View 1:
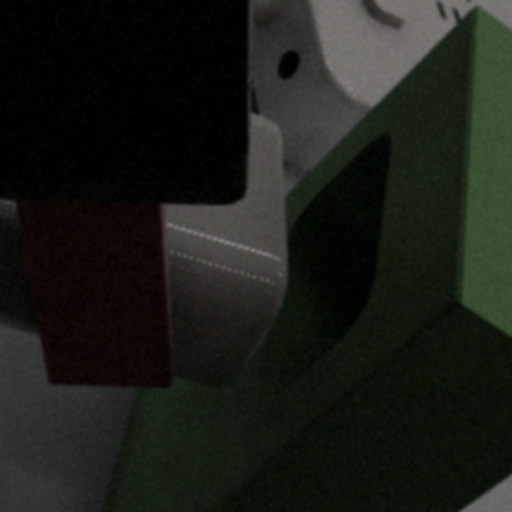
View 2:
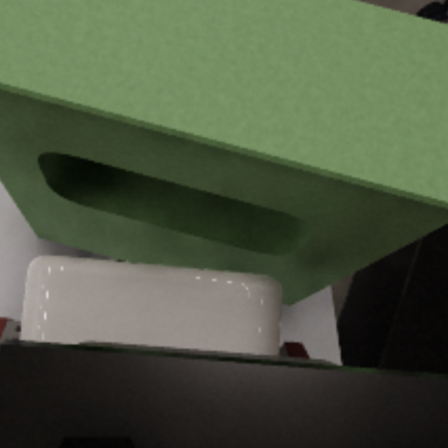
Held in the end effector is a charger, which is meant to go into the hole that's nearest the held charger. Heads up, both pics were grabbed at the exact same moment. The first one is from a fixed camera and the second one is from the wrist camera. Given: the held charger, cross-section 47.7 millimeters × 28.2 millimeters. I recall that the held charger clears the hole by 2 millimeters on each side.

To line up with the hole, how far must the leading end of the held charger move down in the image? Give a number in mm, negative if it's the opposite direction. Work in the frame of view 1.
-4.9
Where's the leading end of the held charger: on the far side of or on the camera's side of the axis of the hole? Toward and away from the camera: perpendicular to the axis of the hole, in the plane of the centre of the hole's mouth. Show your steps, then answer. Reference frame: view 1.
View 1: leading end at (256, 253), hole at (324, 262)
View 2: leading end at (157, 265), hole at (172, 209)
Let g be the gap along the axis, d the offset away from view 1's camera, and s the offset downward in view 1
s ≈ 4.9 mm
In view 1 it looks 10.7 mm out along the axis: 0.94 g + 0.33 d = 10.7
In view 2 it looks 0.1 mm across the axis (right is positive): -0.78 d + 0.63 s = 0.1
Solving: g = 10.0 mm, d = 3.8 mm
So: far side
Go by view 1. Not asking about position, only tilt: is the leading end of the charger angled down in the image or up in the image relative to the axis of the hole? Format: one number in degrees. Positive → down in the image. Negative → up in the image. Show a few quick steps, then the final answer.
Leading end at (256, 253)
10 mm back along its center line: (202, 236)
If it were straight, that would be at (208, 222)
The difference has a component of 15.0 px down in the image
At about 5.93 px/mm, that's 15.0 / 5.93 = 2.5 mm
Its tail end leans asin(2.5 / 10) = 14° that way, so its leading end points up in the image
So: -14
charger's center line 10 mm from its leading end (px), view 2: (153, 316)
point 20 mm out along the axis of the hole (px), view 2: (144, 311)
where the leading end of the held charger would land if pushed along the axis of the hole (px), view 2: (170, 217)
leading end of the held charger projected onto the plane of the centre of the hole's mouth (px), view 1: (303, 282)
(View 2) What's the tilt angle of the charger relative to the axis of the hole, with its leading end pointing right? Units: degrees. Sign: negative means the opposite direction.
-10
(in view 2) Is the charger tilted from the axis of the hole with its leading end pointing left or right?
left
